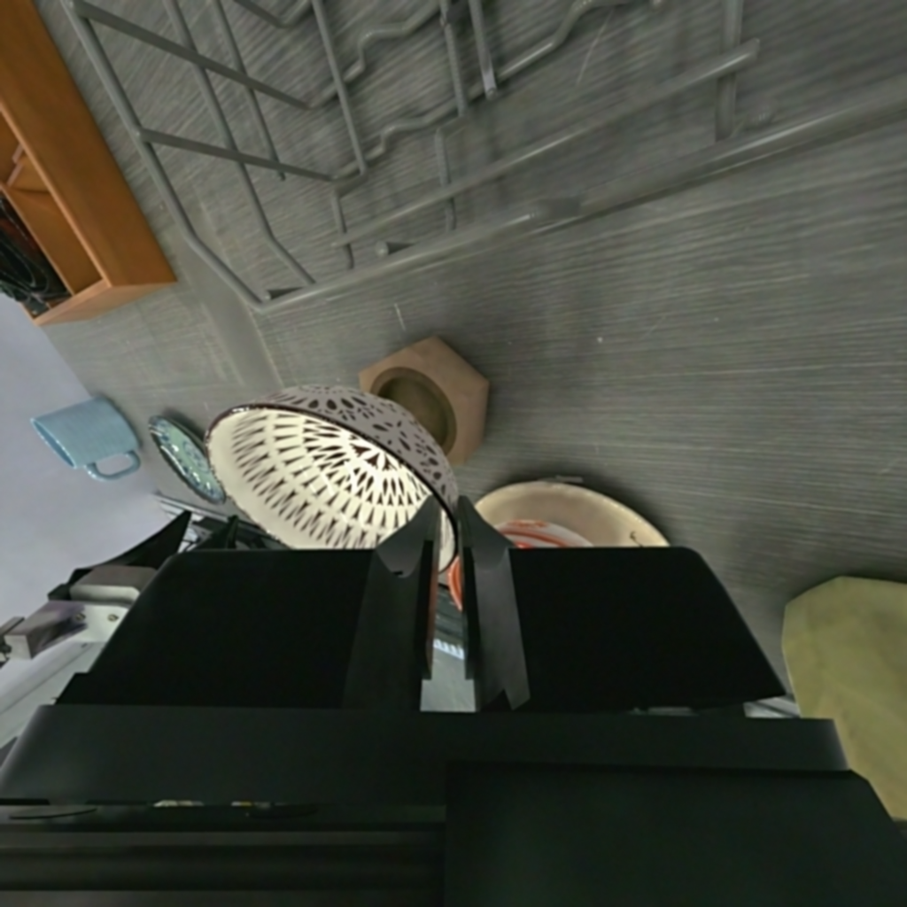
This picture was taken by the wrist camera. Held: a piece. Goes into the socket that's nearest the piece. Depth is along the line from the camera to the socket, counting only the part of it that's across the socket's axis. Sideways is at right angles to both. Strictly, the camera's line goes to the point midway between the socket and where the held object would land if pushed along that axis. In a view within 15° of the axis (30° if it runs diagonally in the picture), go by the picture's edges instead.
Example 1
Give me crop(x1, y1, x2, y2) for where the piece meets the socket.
crop(220, 310, 490, 580)
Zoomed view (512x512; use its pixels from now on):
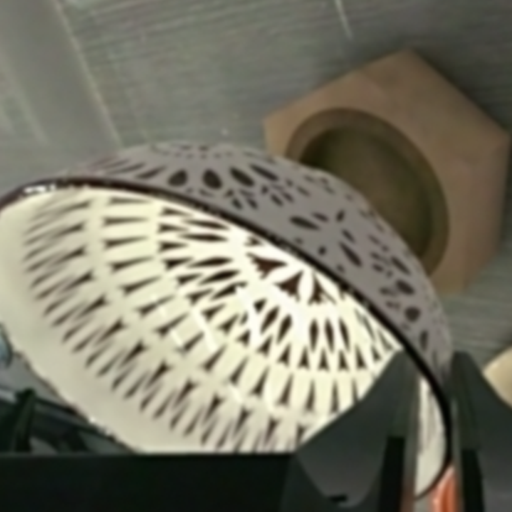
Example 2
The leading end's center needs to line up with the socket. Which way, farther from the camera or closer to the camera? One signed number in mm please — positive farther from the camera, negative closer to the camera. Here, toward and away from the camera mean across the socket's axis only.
3
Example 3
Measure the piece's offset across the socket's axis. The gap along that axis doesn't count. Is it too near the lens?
Yes
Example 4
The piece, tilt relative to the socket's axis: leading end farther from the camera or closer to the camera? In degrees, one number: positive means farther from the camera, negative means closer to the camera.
3.1
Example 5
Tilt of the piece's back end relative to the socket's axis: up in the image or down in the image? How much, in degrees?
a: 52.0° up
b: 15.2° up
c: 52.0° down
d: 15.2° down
d
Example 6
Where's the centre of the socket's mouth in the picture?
[361, 205]
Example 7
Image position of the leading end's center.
[316, 231]
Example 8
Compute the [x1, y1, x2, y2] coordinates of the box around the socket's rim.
[296, 126, 432, 275]
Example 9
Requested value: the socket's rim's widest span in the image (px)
164 px
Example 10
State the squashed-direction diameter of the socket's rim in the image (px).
118 px
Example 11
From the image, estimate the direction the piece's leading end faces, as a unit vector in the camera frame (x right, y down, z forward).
[0.25, -0.66, 0.71]
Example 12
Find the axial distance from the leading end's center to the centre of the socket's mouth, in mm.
26 mm
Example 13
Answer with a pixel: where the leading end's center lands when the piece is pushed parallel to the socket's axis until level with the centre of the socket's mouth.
[363, 197]
